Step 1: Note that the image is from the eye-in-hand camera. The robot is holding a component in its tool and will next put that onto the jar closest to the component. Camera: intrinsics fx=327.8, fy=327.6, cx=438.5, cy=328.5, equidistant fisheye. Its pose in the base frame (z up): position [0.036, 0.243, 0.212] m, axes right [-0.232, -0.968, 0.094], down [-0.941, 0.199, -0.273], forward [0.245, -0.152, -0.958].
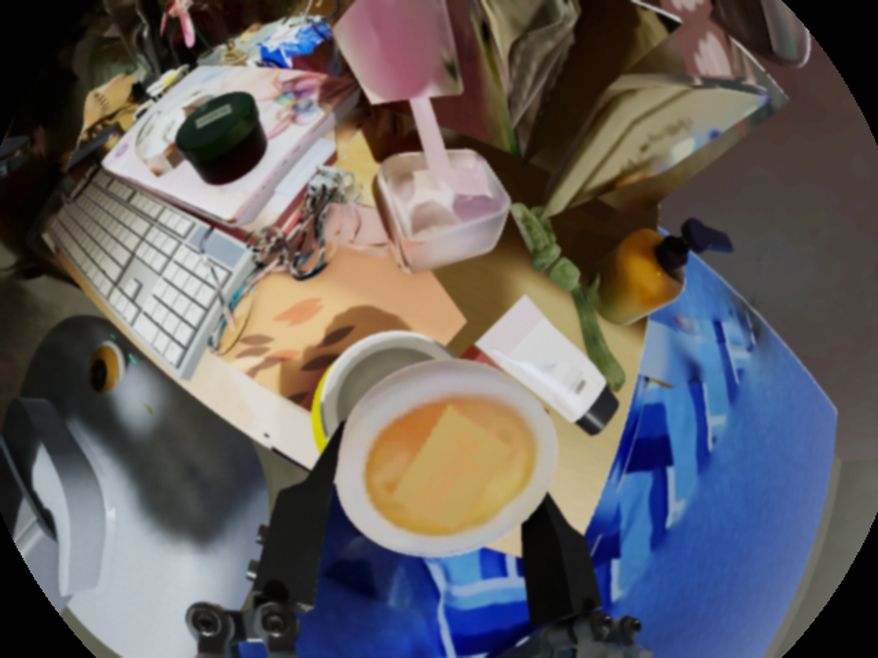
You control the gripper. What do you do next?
Swing the component's rear end 6 degrees left and 26 degrees up in the image, pivoting on its bottom. Move the component 16 mm left and 17 mm up in the image. Then push it straight on.

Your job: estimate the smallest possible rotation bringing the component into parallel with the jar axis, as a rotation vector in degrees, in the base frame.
[0, 26, 0]

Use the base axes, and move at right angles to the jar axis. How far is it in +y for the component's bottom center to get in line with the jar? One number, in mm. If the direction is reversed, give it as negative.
+12

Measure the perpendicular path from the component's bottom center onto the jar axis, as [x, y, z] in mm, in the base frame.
[20.2, 11.6, 0.0]

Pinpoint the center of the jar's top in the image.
(398, 408)

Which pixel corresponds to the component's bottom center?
(444, 456)

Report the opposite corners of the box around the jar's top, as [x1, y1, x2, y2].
[320, 331, 476, 486]

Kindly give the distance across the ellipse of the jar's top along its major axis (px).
159 px

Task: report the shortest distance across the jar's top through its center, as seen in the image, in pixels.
154 px

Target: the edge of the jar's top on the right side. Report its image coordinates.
(477, 408)

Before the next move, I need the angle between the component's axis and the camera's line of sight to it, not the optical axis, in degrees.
34 degrees

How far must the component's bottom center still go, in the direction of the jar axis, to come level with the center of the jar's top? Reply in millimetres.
Unclear from nearly end-on: about 11 to 25 mm. A look from the side would help.

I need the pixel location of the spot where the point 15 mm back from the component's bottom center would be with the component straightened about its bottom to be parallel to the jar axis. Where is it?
(449, 462)

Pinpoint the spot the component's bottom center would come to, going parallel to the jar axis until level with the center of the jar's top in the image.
(439, 452)
